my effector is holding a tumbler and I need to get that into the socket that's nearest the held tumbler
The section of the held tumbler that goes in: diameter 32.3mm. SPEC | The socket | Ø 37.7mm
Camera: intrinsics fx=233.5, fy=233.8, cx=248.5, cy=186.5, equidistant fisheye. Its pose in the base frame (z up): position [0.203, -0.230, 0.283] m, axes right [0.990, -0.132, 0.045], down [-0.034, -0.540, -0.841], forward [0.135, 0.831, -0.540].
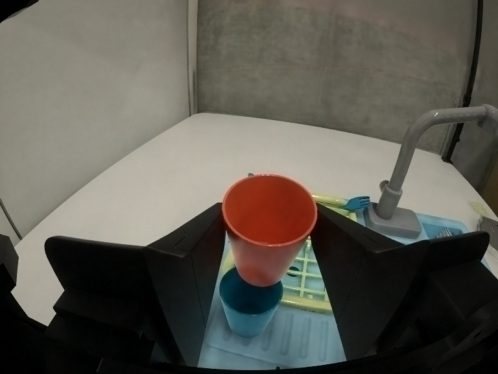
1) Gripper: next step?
Swing the tumbler's upper end 11.1° further from the camera, pivoting on its bottom. Move the tumbler 5 mm to the left and 7 mm nearer to the camera. Then push it straight in.

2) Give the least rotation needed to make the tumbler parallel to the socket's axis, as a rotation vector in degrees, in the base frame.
[-11, 2, 0]

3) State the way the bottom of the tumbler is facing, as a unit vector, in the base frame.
[0.04, 0.19, -0.98]

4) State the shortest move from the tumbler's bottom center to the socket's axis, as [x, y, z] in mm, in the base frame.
[-6.1, -5.4, 0.0]

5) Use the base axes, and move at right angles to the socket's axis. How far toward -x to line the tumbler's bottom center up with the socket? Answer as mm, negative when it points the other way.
6

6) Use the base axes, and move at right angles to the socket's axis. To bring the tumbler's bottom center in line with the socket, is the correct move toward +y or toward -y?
-y
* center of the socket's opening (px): (251, 287)
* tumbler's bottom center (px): (261, 263)
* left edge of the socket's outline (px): (221, 283)
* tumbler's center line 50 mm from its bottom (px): (269, 209)
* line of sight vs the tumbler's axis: 27.8°
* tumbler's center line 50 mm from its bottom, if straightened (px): (270, 195)
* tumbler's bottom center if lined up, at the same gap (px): (253, 271)
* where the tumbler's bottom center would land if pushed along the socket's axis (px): (259, 280)
